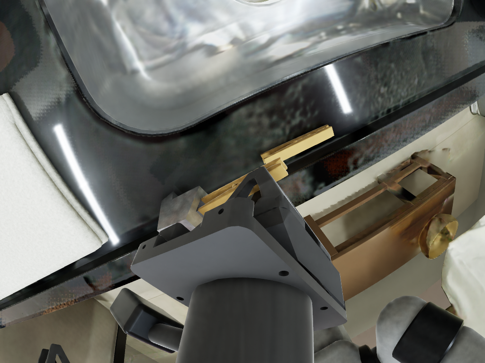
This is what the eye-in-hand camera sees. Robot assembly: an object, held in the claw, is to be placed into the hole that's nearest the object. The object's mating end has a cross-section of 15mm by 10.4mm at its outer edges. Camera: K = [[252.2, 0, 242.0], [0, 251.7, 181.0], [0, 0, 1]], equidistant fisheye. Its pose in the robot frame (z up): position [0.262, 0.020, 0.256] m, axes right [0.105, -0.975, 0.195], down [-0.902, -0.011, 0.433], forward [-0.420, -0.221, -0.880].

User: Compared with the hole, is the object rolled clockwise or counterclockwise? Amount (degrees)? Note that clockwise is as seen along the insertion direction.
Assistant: counterclockwise, 1 deg

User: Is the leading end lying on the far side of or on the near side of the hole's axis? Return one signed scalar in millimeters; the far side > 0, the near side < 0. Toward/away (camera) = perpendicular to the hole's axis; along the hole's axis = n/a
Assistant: -0.6

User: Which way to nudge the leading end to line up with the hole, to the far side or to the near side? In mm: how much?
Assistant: far side, 0.6 mm

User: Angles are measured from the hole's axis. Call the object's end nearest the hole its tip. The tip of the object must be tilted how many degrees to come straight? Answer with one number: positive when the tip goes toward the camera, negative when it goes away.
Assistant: -4°

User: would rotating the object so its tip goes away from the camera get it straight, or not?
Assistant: yes

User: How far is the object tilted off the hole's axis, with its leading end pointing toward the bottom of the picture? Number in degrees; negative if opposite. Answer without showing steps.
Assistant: 4

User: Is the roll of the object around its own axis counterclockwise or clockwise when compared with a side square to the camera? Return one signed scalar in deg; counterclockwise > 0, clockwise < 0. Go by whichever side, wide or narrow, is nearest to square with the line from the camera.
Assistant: 33

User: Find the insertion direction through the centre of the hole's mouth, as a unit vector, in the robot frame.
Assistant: [-0.61, 0.67, -0.43]

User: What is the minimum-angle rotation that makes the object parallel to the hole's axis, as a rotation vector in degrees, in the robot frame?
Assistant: [-4, -4, -1]

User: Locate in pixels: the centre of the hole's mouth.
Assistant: (202, 208)

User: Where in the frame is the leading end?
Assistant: (203, 207)

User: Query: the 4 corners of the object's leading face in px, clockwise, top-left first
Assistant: (201, 198), (209, 205), (206, 217), (197, 210)

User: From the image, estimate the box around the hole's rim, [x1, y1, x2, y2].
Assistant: [195, 197, 209, 219]

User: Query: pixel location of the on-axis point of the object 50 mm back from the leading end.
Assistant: (251, 182)

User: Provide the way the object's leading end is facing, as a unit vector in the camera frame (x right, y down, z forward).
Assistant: [-0.80, 0.43, 0.42]

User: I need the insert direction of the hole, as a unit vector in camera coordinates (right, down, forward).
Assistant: [-0.80, 0.36, 0.49]

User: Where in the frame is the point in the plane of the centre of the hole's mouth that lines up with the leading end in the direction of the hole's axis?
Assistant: (202, 208)

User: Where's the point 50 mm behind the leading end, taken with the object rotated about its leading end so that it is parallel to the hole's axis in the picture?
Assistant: (251, 187)
